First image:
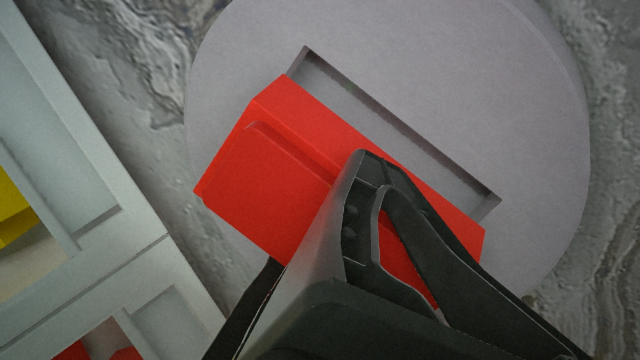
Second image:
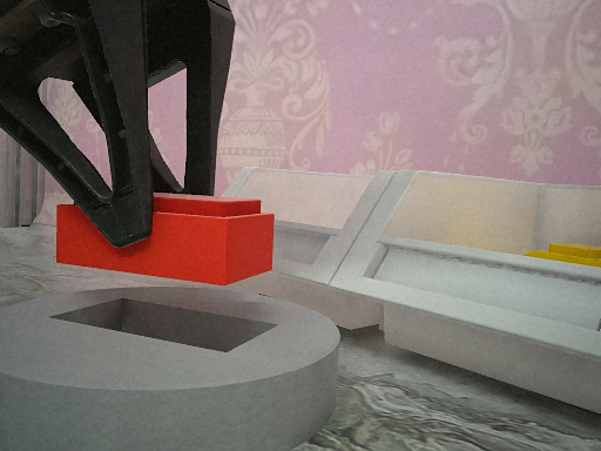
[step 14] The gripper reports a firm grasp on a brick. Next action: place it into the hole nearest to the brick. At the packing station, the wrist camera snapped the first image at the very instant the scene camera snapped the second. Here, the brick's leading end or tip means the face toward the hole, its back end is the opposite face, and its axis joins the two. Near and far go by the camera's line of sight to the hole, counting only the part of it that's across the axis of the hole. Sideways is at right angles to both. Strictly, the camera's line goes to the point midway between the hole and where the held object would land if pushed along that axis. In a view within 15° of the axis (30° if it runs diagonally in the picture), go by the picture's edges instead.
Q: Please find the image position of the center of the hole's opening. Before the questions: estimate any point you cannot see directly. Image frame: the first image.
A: (366, 166)

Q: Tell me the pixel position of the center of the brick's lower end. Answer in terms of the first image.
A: (349, 193)

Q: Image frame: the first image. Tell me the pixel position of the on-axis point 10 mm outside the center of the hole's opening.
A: (356, 182)

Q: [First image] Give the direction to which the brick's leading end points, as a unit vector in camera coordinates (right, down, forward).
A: [0.31, -0.44, 0.84]

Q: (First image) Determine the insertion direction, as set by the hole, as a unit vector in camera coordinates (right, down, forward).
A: [0.33, -0.44, 0.83]

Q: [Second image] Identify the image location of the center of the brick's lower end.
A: (165, 266)

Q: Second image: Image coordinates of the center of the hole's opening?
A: (165, 320)

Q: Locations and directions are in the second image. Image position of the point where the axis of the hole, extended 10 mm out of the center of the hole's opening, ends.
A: (167, 292)

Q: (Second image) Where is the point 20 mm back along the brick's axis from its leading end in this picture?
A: (167, 207)

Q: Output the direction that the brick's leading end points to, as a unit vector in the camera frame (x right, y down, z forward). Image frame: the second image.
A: [-0.05, 0.99, 0.09]

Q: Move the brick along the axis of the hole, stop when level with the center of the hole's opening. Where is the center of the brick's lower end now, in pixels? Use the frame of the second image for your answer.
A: (163, 322)

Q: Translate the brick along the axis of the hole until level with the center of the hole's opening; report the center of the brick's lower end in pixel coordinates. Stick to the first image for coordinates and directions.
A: (369, 162)

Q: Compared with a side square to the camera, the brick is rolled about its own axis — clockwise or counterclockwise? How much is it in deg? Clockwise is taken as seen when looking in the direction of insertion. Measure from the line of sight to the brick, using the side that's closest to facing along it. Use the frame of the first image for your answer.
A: Clockwise, 8 degrees

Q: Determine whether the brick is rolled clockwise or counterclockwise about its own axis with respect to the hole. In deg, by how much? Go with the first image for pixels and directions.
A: 0 degrees

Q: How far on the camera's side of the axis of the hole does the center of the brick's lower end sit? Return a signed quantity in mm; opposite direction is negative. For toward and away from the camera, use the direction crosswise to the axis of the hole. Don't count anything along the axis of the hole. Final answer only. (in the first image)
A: 2

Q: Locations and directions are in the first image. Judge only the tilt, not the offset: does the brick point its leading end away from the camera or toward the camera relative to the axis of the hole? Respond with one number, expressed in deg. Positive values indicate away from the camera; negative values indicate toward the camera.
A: 1

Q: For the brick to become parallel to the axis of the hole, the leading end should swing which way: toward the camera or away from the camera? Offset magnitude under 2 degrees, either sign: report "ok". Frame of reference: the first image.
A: ok
